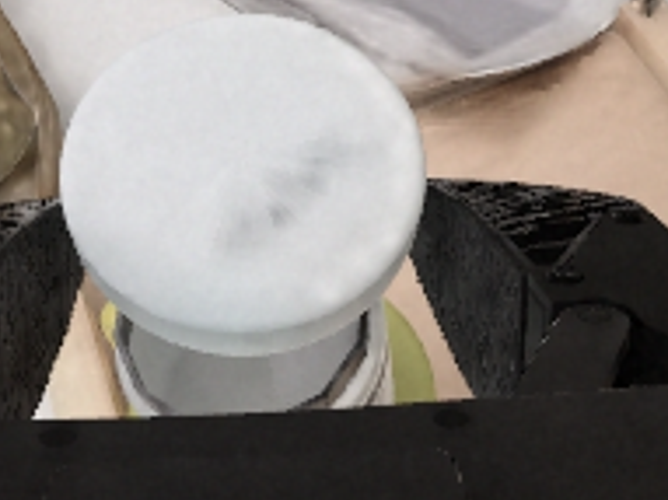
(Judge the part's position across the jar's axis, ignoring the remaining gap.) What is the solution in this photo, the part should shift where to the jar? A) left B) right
A

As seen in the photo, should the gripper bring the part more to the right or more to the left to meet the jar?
It should bring it more to the left.

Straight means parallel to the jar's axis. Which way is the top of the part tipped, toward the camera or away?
toward

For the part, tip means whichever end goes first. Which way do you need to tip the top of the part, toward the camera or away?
away

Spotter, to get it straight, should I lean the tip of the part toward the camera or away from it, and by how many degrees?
Toward the camera, 7°

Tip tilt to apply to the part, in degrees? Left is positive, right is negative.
-7°

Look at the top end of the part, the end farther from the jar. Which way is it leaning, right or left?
Right

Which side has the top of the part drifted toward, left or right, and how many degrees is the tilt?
Right, 7°
